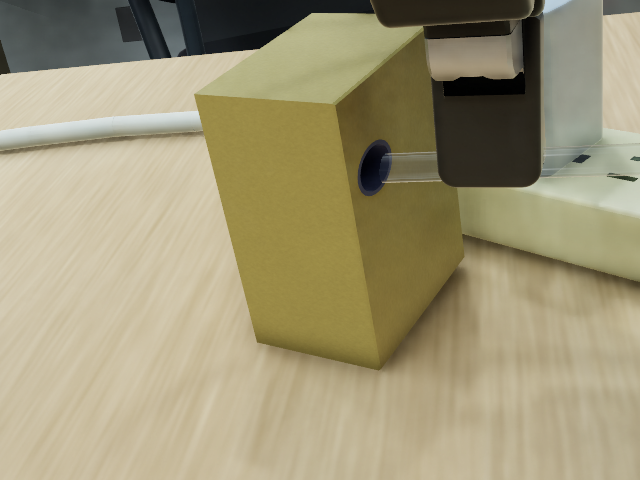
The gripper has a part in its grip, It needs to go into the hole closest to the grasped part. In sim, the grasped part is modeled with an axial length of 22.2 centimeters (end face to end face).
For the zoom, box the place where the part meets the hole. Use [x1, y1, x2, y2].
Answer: [340, 110, 440, 210]
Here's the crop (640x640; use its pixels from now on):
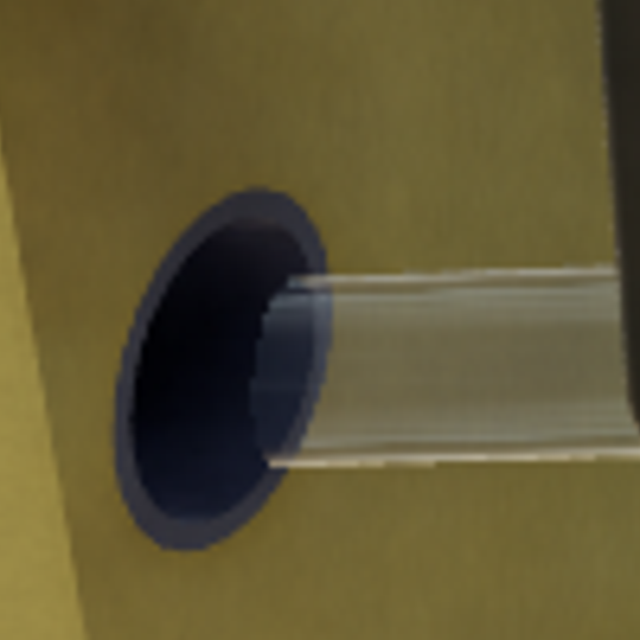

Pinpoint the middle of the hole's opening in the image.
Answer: (225, 369)

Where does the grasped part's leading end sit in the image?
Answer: (286, 372)

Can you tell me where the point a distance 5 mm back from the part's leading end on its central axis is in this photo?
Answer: (420, 367)

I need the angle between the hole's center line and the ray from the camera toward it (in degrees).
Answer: 62

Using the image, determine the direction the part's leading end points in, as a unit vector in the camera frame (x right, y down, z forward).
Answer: [-0.94, 0.01, 0.34]

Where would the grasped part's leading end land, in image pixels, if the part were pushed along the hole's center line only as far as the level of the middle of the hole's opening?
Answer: (227, 365)

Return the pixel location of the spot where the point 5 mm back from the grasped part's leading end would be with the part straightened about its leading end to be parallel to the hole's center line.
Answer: (410, 385)

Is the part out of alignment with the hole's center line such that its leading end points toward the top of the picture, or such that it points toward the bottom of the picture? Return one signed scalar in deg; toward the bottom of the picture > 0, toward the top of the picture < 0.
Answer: 8

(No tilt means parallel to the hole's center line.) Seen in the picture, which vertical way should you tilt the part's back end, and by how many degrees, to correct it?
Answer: Down, 8°

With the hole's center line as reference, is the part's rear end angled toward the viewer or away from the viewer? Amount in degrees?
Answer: 11° away
